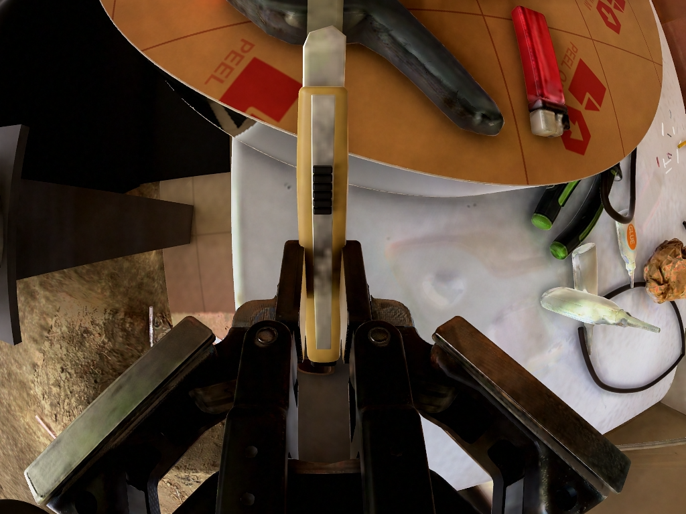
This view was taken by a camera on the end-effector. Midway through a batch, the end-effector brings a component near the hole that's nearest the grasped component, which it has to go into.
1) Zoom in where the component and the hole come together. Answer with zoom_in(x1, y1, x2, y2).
zoom_in(260, 270, 410, 420)
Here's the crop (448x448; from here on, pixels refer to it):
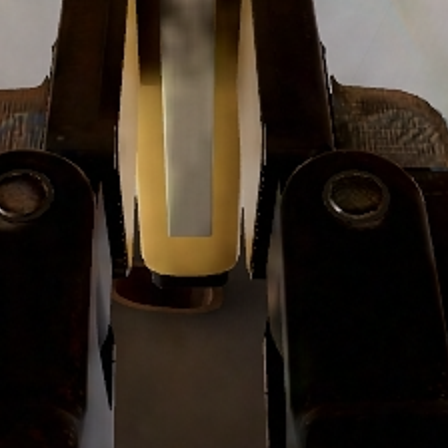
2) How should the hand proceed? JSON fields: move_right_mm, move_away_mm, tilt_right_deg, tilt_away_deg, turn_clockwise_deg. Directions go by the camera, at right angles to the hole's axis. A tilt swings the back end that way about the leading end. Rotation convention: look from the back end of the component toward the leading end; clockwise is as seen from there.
{"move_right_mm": -3.8, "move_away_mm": 0.1, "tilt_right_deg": 7, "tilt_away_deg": 14, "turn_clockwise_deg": 0}
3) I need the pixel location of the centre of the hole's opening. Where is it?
(163, 287)
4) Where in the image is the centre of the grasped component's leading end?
(190, 274)
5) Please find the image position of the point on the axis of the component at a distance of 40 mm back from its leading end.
(188, 90)
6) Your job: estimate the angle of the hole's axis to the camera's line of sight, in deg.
49°
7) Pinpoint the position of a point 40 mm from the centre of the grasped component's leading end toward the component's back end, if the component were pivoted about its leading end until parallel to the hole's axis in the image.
(235, 55)
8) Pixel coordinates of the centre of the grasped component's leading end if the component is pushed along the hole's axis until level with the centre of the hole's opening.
(187, 292)
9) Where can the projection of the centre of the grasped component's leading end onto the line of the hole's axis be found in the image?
(166, 269)
